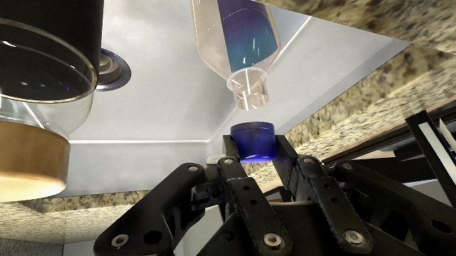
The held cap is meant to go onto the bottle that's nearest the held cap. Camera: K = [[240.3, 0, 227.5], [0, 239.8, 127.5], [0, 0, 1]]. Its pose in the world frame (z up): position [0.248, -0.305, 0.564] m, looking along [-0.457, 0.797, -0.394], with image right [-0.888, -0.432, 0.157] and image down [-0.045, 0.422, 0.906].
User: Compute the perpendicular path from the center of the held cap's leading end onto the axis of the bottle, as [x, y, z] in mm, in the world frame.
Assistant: [-5.0, -0.5, 0.0]
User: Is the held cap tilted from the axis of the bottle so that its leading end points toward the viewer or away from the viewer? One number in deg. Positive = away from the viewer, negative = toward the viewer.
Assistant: -8
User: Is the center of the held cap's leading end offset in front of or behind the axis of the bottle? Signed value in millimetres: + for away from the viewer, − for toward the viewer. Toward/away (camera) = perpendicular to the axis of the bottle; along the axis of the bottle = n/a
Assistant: -3
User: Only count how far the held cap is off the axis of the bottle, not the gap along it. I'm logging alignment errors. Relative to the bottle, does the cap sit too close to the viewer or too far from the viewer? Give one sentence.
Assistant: It sits too close to the viewer.
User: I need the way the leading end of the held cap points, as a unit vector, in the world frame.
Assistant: [-0.03, -0.20, -0.98]
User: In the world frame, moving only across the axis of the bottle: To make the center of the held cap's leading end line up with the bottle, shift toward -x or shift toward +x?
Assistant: -x
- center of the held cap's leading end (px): (251, 127)
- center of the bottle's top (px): (252, 102)
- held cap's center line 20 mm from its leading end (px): (253, 155)
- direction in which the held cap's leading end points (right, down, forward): [-0.04, -0.97, 0.24]
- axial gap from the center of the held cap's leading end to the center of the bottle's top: 21 mm
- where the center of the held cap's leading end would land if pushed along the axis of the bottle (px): (246, 102)
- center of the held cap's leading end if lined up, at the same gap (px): (258, 127)
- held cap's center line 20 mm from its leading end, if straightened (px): (257, 154)
